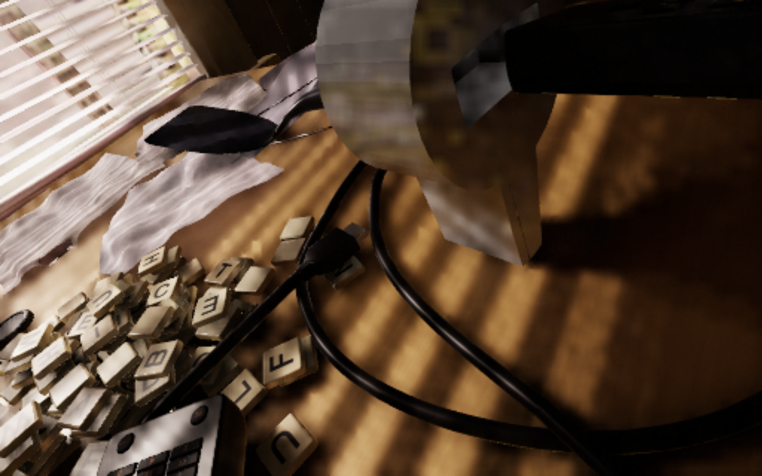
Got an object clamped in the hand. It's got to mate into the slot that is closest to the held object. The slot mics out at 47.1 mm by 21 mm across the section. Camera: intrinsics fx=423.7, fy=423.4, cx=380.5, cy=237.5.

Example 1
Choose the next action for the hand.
Turn the object 12° counterclockwise, as seen from its tail end. Move the object 4 mm down in the image and 7 mm toward the camera. Then guide it straight in.

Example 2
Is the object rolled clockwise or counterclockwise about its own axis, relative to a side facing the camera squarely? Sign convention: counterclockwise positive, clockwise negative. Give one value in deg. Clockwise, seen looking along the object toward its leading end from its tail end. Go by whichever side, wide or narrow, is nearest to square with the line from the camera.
10

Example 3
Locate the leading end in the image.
x=541, y=46

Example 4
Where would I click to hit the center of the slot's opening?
x=502, y=63

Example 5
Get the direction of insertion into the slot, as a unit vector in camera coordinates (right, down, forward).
[-0.66, -0.27, 0.70]

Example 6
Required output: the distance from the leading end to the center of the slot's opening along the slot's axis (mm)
9 mm

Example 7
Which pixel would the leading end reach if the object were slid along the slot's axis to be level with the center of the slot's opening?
x=516, y=47

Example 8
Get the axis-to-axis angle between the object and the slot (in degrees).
1°
